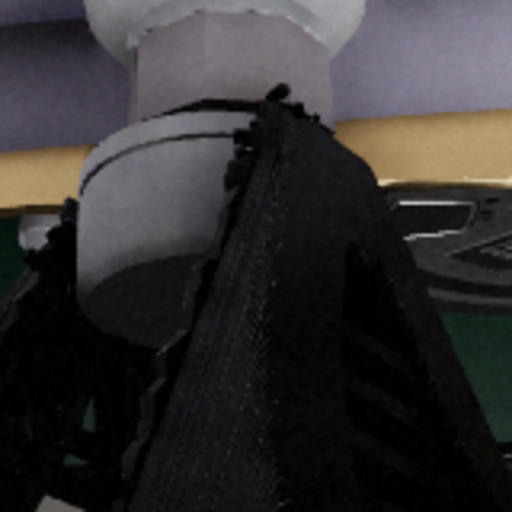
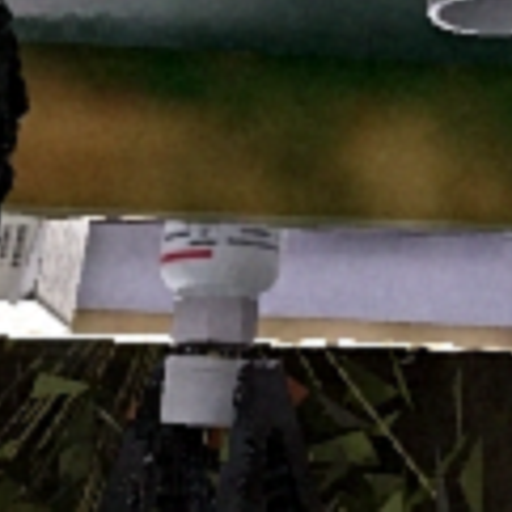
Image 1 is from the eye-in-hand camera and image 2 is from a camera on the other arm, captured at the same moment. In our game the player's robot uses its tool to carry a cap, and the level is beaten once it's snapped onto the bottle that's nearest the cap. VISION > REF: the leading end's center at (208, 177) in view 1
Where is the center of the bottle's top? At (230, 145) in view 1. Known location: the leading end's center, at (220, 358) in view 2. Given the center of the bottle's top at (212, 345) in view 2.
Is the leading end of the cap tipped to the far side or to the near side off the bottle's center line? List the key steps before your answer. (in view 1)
If it were straight, the cap would be seen about 67° from end-on
It's seen about 62° from end-on
Its tail end leans 67 - 62 = 5° to the near side, so its leading end points to the far side
So: Far side
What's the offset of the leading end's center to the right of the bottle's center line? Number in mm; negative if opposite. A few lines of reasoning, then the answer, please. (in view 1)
Leading end at (208, 177), bottle at (230, 145)
Gap along the axis ≈ 3.2 mm
Pushed straight on, it lands at (208, 152)
Its miss has a component of 22.5 px left
Scale that way ≈ 8.55 px/mm
Offset = 22.5 / 8.55 = 2.6 mm
So: -2.6
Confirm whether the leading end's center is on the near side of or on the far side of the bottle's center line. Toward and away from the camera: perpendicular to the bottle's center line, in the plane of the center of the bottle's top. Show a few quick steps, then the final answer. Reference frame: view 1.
View 1: leading end at (208, 177), bottle at (230, 145)
View 2: leading end at (220, 358), bottle at (212, 345)
Let g be the gap along the axis, d the offset away from view 1's camera, and s the offset to the right in view 1
s ≈ -2.6 mm
In view 1 it looks 3.6 mm out along the axis: 0.91 g + 0.41 d = 3.6
In view 2 it looks 3.0 mm out along the axis: 0.99 g - 0.11 d - 0.01 s = 3.0
Solving: g = 3.2 mm, d = 1.7 mm
So: Far side
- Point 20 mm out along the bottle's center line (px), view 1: (236, 320)
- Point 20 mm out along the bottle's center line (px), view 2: (202, 430)
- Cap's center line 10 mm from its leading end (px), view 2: (215, 400)
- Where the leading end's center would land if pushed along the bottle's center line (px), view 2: (222, 345)
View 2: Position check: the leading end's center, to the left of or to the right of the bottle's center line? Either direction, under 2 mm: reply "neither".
Right
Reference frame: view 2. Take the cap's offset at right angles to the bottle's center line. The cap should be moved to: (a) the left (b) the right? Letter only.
a
